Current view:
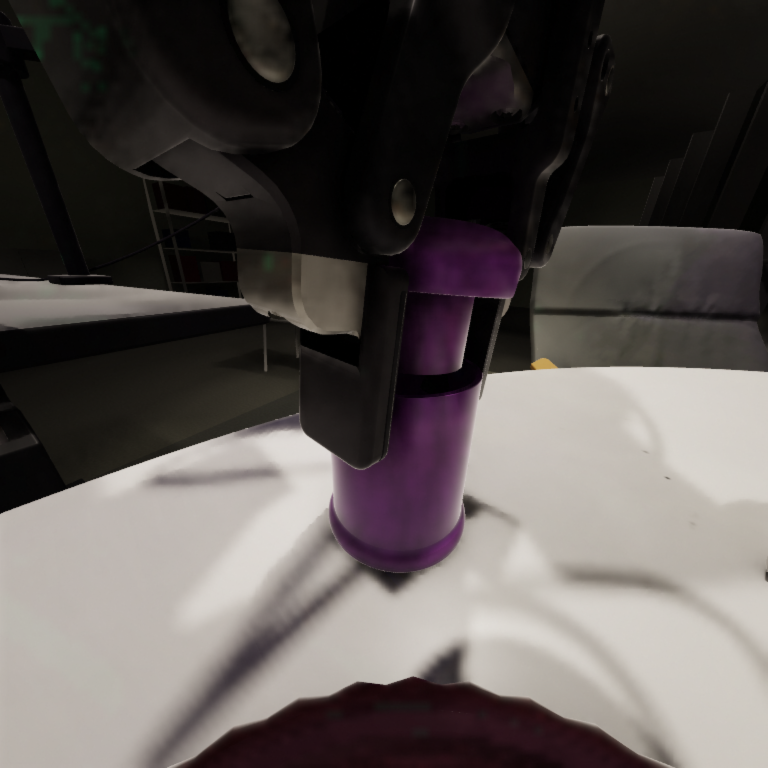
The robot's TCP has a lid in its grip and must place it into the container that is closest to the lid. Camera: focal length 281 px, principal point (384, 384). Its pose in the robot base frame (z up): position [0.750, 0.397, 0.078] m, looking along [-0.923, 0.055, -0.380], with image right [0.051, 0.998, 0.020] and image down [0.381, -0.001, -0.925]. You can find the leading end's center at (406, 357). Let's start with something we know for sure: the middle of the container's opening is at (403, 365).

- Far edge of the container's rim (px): (404, 347)
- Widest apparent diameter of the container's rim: 145 px
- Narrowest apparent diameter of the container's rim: 47 px
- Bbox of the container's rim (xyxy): [331, 347, 476, 394]
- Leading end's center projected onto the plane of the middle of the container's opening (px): (406, 368)
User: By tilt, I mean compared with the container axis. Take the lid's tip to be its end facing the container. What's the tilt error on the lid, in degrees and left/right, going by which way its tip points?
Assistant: 3° left
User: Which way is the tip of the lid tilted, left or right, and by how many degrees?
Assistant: Left, 3 degrees
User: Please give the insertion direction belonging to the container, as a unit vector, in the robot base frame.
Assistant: [0.00, 0.00, -1.00]
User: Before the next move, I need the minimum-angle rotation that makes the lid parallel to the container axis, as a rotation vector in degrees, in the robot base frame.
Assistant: [4, 2, 0]
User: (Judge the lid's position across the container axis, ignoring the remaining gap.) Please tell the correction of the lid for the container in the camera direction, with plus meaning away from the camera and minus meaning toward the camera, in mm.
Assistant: +2.1 mm
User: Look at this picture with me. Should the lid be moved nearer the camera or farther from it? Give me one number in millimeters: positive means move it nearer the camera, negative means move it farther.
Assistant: -2.1 mm
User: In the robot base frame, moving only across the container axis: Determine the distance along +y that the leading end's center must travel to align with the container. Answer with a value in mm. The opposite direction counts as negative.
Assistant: -0.6
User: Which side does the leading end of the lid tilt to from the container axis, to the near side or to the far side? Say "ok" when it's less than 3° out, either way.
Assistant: ok
